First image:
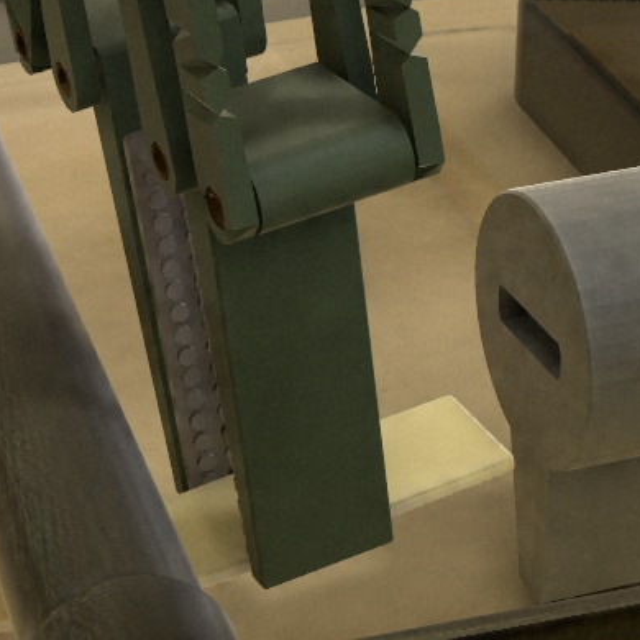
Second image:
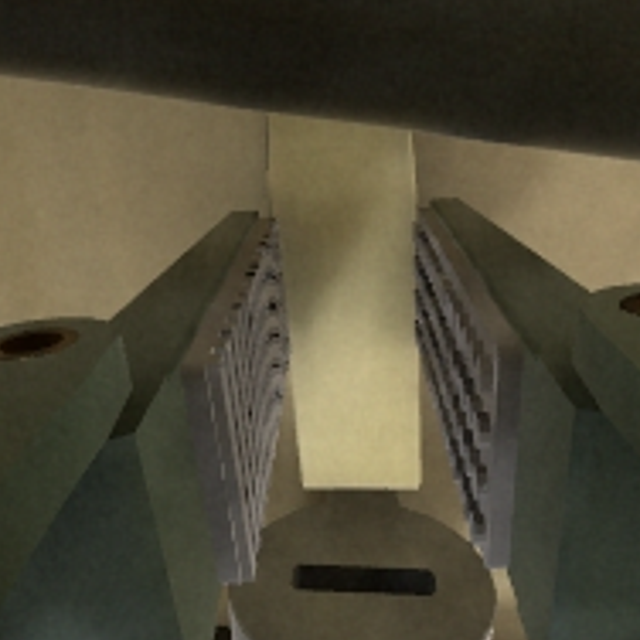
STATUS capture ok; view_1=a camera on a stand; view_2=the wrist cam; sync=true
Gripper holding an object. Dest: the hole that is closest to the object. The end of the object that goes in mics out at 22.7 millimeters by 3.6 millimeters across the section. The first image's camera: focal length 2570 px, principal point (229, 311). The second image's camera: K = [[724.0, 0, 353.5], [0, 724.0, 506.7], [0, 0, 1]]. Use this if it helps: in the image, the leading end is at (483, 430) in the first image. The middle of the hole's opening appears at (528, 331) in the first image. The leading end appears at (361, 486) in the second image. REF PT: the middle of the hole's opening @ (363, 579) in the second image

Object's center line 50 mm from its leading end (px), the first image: (218, 530)
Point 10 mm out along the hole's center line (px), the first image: (473, 342)
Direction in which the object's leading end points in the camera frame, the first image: [0.90, -0.31, 0.30]
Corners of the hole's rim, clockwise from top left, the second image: (292, 563), (434, 569), (437, 596), (290, 589)
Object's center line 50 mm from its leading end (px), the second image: (344, 208)
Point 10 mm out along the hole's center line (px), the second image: (367, 537)
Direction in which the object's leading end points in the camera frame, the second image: [0.06, 0.85, 0.52]
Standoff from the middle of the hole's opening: 8.5 mm
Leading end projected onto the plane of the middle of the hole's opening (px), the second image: (359, 521)
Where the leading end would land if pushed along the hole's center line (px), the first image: (530, 421)
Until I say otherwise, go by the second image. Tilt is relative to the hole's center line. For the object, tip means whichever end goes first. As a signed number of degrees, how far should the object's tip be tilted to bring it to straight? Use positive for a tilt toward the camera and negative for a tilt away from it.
-6°
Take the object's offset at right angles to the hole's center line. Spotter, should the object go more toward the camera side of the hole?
Yes
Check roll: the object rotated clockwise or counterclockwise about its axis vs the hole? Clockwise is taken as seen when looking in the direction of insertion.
Clockwise
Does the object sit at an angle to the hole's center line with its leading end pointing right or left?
Right
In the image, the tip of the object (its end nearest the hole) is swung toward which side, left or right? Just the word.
right
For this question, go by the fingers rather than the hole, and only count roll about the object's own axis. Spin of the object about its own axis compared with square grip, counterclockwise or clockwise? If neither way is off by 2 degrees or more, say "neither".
Clockwise
